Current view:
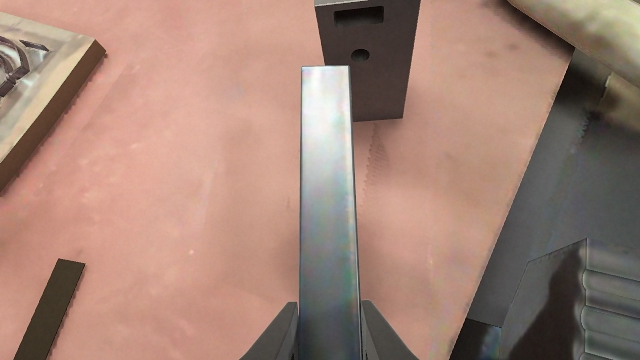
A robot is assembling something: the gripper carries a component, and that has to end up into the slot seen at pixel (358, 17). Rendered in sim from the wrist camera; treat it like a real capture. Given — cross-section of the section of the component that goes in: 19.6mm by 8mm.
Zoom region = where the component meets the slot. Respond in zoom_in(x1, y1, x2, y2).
zoom_in(150, 0, 500, 350)
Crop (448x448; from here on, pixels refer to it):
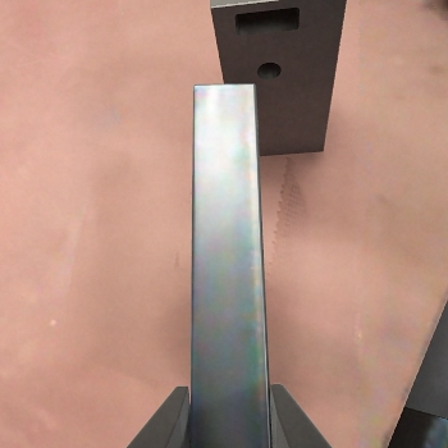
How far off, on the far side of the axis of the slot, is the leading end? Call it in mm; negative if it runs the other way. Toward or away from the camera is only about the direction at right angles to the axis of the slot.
4
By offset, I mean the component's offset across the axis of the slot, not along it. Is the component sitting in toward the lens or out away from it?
out
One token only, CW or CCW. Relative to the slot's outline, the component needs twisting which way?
CCW
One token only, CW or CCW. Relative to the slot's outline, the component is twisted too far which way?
CW
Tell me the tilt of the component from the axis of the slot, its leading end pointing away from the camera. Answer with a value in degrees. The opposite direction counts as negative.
-4
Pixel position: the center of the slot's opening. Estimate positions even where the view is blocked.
(267, 22)
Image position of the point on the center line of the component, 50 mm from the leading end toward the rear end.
(227, 241)
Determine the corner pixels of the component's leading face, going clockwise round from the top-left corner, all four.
(192, 82), (256, 81), (255, 97), (194, 98)
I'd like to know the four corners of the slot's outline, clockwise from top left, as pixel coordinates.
(234, 14), (299, 6), (298, 29), (236, 36)
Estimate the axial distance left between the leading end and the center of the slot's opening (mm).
23 mm
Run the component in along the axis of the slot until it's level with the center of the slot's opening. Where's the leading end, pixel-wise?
(223, 34)
